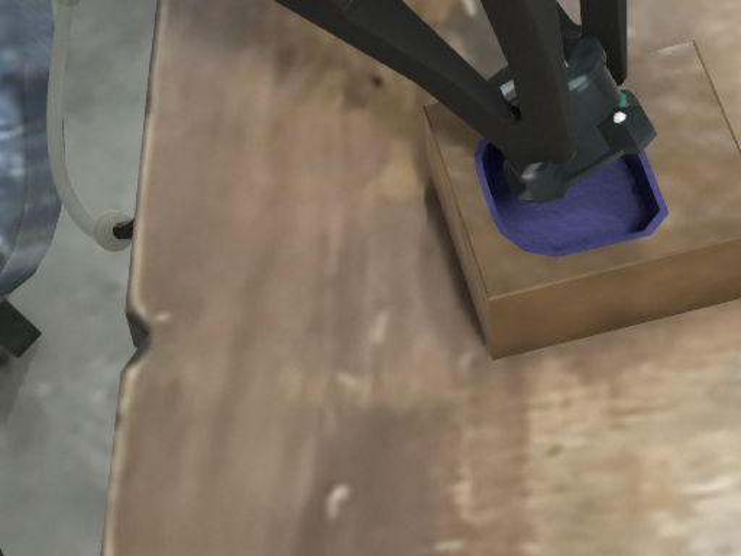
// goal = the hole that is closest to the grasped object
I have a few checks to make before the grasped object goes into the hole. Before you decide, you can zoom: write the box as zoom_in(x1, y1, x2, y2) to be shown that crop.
zoom_in(400, 30, 710, 340)
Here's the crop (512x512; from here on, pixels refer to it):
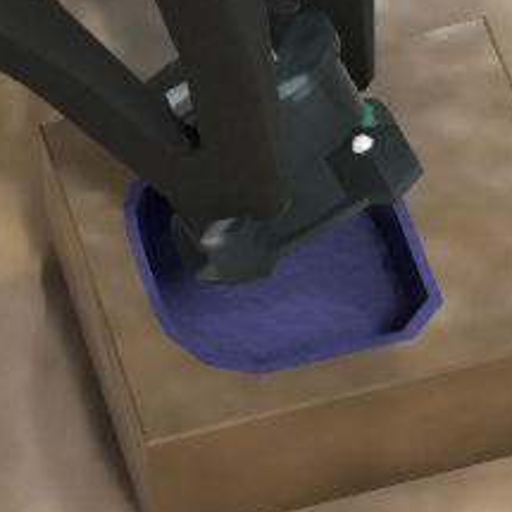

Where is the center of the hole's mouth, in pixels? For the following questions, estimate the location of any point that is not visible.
(276, 249)

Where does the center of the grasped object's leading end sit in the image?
(293, 199)

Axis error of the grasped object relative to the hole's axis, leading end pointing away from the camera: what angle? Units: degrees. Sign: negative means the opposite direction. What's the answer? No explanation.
-25

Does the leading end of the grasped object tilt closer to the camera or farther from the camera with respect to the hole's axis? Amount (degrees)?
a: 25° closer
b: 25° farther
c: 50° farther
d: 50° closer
a

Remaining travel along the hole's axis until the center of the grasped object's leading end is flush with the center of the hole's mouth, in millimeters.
13.0 mm

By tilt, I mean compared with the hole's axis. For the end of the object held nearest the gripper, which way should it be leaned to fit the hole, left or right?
right

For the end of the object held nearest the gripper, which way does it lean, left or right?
left

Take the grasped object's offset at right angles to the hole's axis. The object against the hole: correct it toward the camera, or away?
away

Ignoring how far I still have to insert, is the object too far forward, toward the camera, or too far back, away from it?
It's too far forward.

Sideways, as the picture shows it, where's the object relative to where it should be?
Too far right

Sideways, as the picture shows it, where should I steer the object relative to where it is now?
Further left

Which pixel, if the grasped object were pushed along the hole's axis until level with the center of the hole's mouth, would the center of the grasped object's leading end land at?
(295, 254)

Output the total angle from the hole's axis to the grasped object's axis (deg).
35
